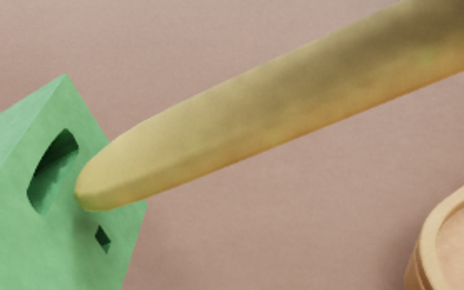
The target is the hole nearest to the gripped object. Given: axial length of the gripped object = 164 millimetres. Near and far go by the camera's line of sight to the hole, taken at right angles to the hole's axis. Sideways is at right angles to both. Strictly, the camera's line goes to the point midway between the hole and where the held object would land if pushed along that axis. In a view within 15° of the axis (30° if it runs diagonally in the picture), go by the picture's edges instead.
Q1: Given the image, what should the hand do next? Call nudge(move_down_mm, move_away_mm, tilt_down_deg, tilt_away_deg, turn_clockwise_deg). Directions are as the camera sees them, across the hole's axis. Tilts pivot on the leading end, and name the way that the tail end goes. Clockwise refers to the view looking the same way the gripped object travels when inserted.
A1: nudge(-4.1, -3.0, -2, 11, 0)
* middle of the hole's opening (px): (54, 167)
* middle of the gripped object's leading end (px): (84, 179)
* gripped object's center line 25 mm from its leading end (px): (213, 123)
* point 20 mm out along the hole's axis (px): (158, 111)
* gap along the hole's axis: 2.5 mm
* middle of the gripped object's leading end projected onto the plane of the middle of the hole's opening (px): (72, 185)
